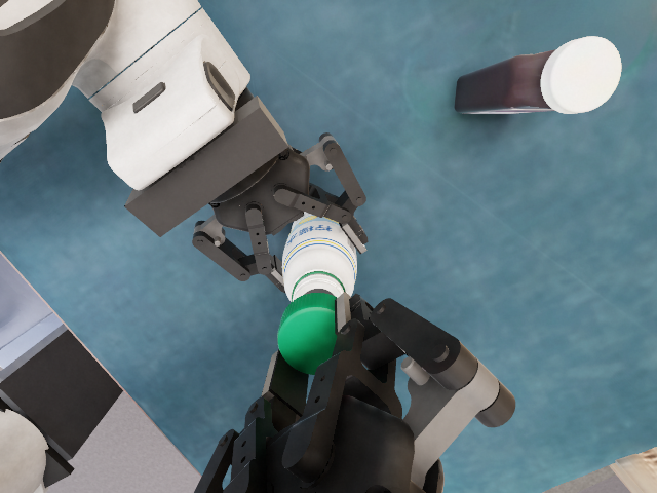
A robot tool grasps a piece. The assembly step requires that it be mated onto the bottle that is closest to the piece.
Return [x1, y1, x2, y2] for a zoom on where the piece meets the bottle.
[260, 230, 420, 390]
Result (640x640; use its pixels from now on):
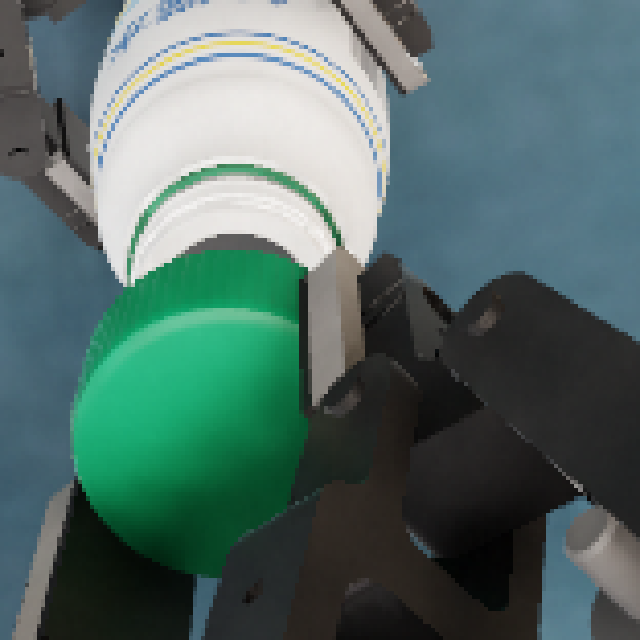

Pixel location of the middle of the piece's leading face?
(233, 384)

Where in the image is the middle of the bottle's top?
(235, 306)

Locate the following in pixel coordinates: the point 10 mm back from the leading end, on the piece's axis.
(230, 421)

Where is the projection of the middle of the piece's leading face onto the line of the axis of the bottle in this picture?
(233, 425)

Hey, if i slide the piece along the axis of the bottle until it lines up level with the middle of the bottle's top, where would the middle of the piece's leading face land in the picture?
(236, 269)

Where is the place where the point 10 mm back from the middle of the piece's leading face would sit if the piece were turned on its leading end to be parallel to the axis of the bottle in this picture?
(233, 422)

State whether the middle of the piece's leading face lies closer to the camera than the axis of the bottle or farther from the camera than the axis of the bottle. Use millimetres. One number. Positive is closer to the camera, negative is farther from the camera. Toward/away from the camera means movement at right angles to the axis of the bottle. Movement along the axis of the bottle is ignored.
6.5

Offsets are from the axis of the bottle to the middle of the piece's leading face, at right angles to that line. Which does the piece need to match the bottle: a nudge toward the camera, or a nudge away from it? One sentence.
It needs a nudge away from the camera.

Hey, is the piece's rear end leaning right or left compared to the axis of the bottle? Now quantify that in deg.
2° left
